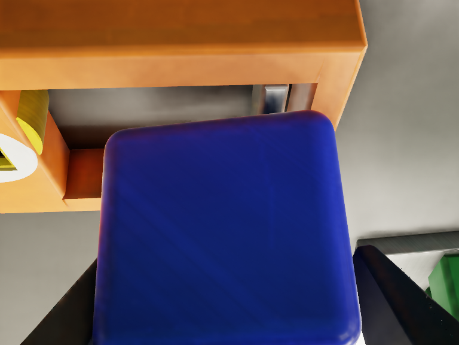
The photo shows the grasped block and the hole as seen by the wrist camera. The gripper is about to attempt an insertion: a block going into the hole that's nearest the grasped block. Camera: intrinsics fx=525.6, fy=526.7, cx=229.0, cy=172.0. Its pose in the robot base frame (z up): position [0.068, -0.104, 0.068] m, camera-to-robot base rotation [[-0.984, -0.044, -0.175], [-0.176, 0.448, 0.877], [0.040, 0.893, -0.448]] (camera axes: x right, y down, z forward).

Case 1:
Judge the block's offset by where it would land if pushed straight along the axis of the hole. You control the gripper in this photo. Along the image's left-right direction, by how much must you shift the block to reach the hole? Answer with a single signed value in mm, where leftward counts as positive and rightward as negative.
+12.8 mm
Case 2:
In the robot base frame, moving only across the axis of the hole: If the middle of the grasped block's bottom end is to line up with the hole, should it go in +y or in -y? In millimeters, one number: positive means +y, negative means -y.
2.7
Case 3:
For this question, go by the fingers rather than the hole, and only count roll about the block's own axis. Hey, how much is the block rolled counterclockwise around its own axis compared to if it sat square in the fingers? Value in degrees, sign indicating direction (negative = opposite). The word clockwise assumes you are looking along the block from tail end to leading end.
10
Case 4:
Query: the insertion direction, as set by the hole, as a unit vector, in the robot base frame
[0.00, 0.00, -1.00]
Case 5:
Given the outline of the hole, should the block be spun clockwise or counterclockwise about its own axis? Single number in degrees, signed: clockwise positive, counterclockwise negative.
9
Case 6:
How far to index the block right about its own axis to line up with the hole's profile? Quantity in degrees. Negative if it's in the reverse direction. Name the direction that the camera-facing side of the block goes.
9
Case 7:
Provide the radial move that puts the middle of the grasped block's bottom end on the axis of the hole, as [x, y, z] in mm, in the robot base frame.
[12.5, 2.7, 0.0]
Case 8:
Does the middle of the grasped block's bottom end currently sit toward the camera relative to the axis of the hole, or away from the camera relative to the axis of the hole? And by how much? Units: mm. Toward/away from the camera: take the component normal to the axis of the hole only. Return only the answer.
toward, 1.0 mm
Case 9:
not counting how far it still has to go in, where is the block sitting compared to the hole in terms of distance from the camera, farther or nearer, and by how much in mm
nearer, 1.0 mm
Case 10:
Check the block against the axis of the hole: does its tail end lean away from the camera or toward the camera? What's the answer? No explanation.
away
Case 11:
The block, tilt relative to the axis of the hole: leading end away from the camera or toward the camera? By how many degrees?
toward, 2°
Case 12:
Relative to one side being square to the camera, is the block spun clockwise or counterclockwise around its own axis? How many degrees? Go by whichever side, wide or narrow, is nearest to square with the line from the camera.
counterclockwise, 7°
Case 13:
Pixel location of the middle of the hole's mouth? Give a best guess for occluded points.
(167, 151)
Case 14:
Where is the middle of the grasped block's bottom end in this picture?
(228, 159)
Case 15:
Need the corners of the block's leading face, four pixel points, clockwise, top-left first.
(106, 124), (326, 100), (321, 185), (160, 200)
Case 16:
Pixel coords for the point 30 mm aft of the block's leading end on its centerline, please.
(235, 306)
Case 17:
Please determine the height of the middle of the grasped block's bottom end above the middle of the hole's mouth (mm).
2.6 mm
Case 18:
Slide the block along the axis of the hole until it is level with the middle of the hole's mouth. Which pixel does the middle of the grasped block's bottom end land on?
(228, 148)
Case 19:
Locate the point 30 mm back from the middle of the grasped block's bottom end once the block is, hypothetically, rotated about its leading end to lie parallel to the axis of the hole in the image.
(235, 305)
